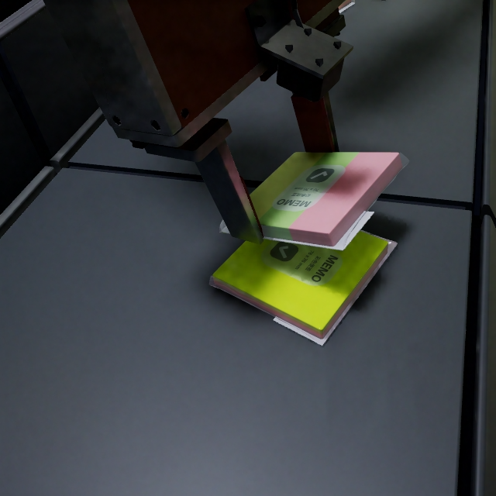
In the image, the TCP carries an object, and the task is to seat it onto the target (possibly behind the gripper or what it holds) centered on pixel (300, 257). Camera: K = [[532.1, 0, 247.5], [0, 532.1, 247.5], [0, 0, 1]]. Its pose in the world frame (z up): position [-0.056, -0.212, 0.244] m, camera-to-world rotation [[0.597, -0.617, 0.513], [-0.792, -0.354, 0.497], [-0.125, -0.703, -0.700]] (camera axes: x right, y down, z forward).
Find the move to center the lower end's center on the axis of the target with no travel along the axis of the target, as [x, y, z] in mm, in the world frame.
[-22.0, -3.3, 0.0]

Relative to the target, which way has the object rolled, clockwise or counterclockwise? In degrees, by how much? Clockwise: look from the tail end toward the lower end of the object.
0 degrees

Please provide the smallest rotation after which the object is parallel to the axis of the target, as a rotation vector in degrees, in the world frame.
[18, 0, 0]

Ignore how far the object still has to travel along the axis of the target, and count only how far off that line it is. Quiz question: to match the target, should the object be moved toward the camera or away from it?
Toward it

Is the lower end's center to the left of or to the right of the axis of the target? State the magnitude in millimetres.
9.9 mm right

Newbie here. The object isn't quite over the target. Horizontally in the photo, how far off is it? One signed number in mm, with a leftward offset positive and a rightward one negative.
-9.9 mm

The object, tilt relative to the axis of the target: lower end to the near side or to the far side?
near side

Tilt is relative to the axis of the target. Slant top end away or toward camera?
toward

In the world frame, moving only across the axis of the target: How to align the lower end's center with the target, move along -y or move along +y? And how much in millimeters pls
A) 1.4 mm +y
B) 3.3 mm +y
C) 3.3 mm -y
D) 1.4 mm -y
C

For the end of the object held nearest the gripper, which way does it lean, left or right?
left

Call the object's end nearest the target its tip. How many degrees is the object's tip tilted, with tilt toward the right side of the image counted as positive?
14°
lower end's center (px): (313, 201)
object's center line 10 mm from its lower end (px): (308, 187)
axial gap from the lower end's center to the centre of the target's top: 26.8 mm
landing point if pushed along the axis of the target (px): (315, 234)
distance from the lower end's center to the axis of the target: 22.2 mm
